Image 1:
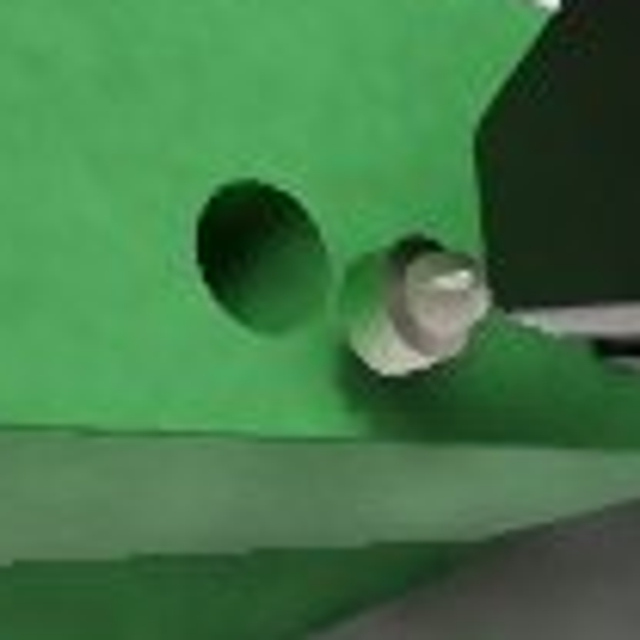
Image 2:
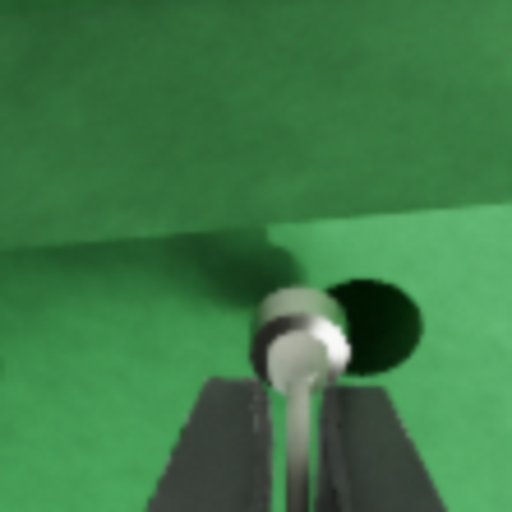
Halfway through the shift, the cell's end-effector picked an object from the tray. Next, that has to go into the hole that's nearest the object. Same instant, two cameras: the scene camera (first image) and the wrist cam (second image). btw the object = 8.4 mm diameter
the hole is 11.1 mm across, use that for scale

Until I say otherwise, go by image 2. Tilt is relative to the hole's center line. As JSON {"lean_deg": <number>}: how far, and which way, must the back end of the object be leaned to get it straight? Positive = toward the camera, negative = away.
{"lean_deg": -2.9}
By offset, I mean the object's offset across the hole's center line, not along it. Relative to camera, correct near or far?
Far
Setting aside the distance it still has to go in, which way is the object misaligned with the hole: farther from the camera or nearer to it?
Nearer
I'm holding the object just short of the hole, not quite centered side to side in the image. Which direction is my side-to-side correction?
Rightward.
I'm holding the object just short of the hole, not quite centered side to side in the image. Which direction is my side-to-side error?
Leftward.
